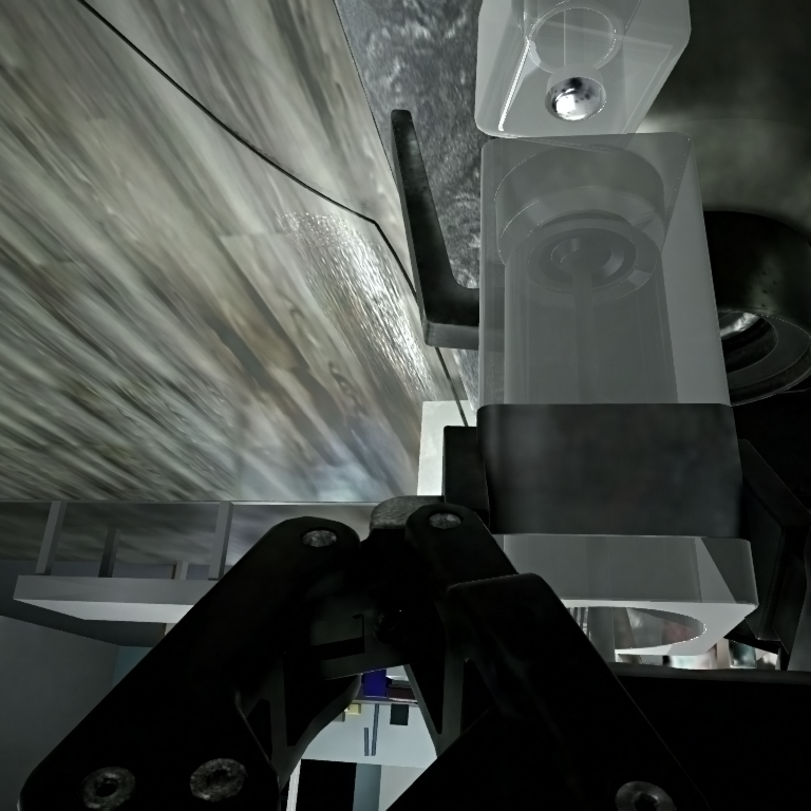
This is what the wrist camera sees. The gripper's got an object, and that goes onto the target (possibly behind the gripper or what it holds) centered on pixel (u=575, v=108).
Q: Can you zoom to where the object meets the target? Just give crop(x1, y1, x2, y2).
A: crop(370, 10, 810, 450)
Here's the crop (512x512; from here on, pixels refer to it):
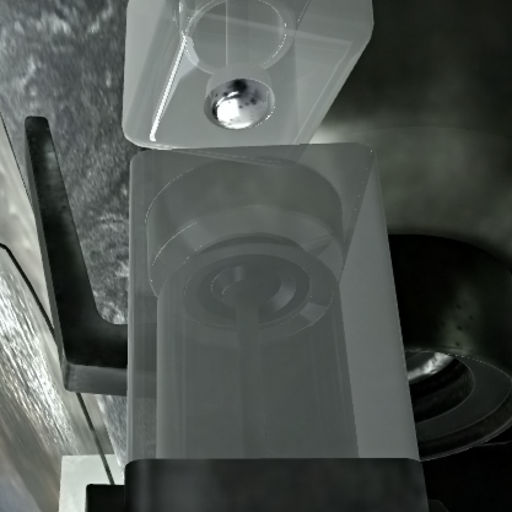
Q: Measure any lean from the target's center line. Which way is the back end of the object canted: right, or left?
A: It's canted right.
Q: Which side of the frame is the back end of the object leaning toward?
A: Right
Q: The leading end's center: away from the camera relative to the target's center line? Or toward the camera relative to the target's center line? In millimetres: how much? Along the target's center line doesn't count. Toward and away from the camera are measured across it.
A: Toward, 4 mm
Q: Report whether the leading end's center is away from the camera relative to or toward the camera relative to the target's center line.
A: Toward
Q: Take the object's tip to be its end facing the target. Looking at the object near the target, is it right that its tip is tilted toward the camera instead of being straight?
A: No
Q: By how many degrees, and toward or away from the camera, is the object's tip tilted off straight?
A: 4 degrees, away from the camera.
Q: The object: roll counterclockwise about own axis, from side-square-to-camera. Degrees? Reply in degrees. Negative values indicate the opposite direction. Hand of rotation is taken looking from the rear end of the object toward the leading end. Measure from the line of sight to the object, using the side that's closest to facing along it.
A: -7
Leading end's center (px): (242, 225)
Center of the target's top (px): (239, 115)
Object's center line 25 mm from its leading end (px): (247, 321)
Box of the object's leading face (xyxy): [129, 138, 378, 294]
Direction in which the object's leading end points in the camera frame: [0.05, -0.89, 0.45]
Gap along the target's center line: 34 mm
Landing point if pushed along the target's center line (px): (240, 101)
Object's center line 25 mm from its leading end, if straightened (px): (244, 326)
